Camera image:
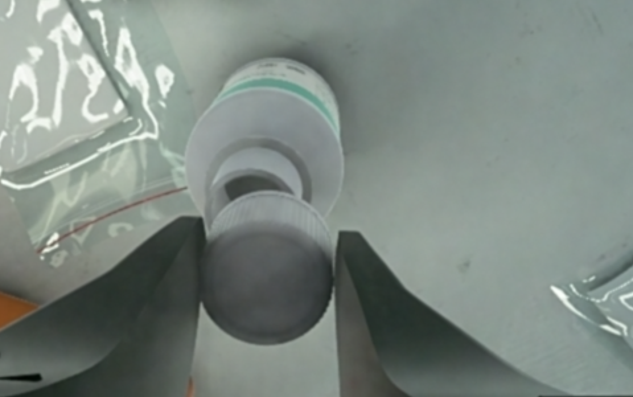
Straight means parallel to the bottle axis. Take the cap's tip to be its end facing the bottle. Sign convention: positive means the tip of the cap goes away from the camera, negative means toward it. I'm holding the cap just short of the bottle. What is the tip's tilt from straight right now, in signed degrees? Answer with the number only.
3.3
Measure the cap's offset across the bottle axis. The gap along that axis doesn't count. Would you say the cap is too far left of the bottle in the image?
No
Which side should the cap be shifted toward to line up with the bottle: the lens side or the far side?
the lens side
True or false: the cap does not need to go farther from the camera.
True
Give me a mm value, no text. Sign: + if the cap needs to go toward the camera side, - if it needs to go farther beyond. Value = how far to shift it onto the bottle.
2.8
